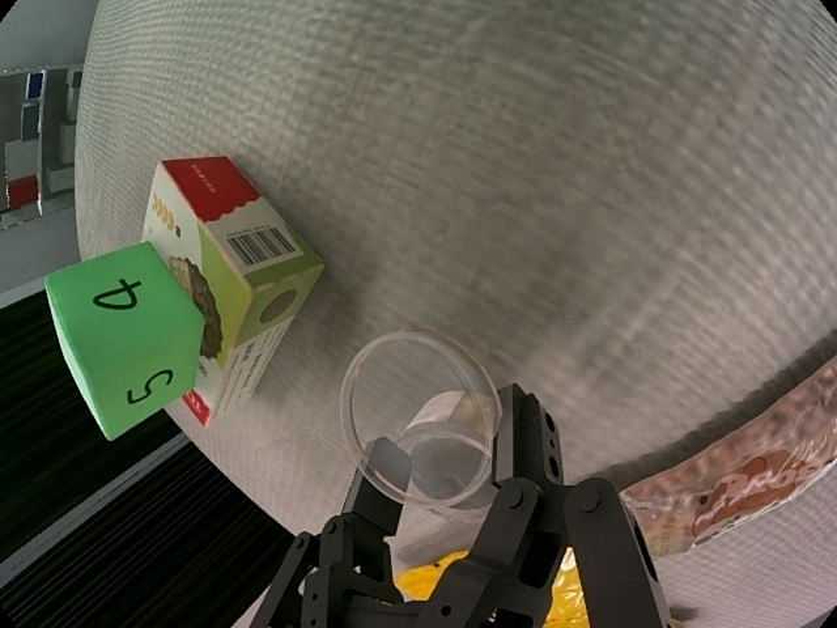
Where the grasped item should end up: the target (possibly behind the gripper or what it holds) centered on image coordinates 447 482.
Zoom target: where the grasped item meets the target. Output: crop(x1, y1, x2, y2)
crop(20, 70, 520, 570)
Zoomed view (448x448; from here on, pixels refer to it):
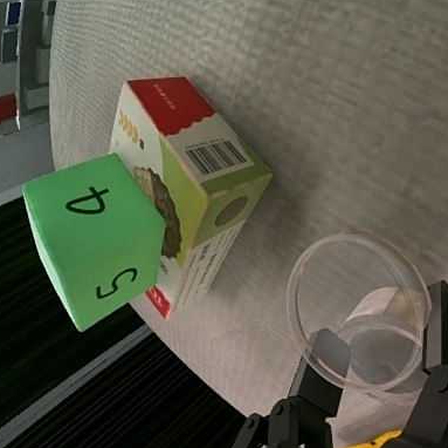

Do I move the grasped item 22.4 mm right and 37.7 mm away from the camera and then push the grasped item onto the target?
No. Swing the grasped item's tail end 16.0° right and 15.9° away from the camera, pivoting on its leading end. Then make that move, and slide it straight on.

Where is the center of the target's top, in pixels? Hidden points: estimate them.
(382, 369)

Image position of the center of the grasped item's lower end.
(355, 313)

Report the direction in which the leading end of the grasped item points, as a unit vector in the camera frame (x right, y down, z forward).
[0.54, 0.02, 0.84]

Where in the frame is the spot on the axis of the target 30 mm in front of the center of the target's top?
(356, 416)

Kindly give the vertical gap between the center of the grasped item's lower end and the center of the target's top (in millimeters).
12.1 mm

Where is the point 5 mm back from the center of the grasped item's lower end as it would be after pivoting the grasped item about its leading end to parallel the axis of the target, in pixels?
(350, 320)

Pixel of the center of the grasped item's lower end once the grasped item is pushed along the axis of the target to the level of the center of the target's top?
(368, 296)

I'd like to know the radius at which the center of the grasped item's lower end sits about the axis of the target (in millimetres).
43.9 mm
